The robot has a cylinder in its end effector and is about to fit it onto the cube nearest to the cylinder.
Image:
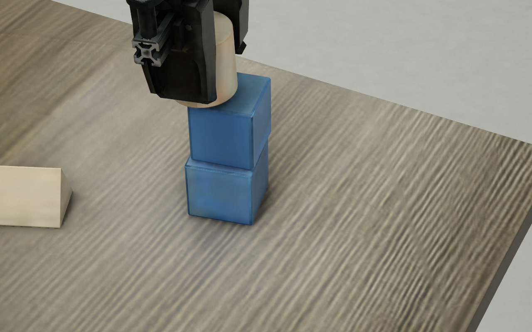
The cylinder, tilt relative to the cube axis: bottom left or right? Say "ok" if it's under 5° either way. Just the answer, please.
ok

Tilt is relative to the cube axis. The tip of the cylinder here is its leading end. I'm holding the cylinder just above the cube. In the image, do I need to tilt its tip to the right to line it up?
No
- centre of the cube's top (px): x=229, y=90
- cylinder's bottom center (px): x=203, y=87
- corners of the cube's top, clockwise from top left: x=208, y=66, x=272, y=76, x=251, y=116, x=185, y=105
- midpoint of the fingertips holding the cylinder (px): x=201, y=70
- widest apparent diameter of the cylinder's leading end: 68 px
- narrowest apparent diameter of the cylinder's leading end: 40 px
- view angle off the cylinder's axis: 54°
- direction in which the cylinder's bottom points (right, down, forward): [0.05, 0.76, 0.64]
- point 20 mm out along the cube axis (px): x=228, y=51
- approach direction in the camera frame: [0.01, 0.77, 0.64]
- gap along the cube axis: 2 mm
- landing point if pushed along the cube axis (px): x=203, y=91
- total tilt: 2°
